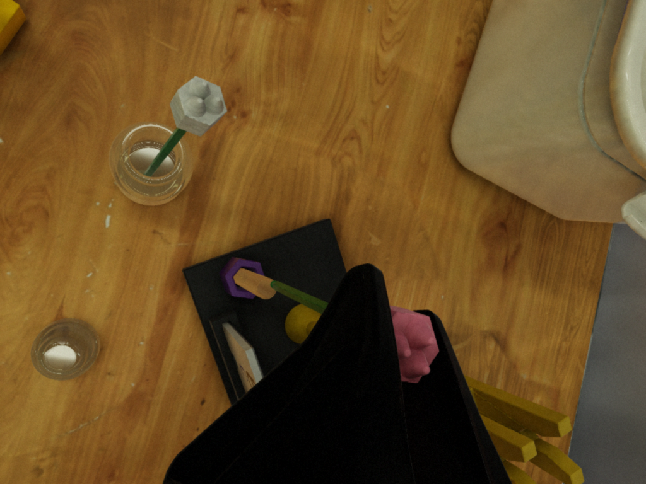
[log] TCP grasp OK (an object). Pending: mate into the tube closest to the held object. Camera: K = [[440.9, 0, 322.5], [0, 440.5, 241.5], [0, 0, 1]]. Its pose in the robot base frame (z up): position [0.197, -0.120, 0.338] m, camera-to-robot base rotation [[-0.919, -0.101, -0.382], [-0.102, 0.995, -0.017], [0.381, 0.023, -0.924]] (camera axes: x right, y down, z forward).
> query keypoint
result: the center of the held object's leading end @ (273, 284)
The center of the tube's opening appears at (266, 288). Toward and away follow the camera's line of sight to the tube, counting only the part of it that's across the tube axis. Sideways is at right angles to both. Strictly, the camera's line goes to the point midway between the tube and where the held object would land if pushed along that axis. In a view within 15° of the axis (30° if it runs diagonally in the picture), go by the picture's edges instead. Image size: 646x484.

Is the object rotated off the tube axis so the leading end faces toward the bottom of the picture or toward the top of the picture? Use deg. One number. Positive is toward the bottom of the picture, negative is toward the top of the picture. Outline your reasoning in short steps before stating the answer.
Leading end at (273, 284)
50 mm back along its center line: (301, 297)
If it were straight, that would be at (302, 295)
The difference has a component of 2.0 px toward the bottom of the picture
At about 2.15 px/mm, that's 2.0 / 2.15 = 0.9 mm
Its tail end leans asin(0.9 / 50) = 1° that way, so its leading end points toward the top of the picture
Final answer: -1

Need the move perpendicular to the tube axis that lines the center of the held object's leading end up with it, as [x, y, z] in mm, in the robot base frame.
[2.8, 3.2, 0.0]

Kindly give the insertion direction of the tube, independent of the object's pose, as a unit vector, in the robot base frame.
[0.00, 0.00, -1.00]

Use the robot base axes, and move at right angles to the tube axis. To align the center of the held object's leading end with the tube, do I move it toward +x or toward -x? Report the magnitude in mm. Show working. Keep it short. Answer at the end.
Move toward the bottom of the picture ≈ 3.9 mm, along [0.32, 0.95, 0.00]
Move further from the camera ≈ -1.6 mm, along [-0.95, 0.32, 0.00]
x: 3.9 × 0.32 + -1.6 × -0.95 = 2.8 mm
Final answer: +x, 2.8 mm

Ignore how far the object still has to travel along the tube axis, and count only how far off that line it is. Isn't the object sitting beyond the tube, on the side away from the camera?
Yes

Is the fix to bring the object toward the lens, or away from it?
Toward the lens, 1.6 mm.

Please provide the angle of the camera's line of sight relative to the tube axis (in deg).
17°

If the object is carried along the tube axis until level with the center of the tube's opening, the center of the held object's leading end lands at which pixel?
(271, 283)
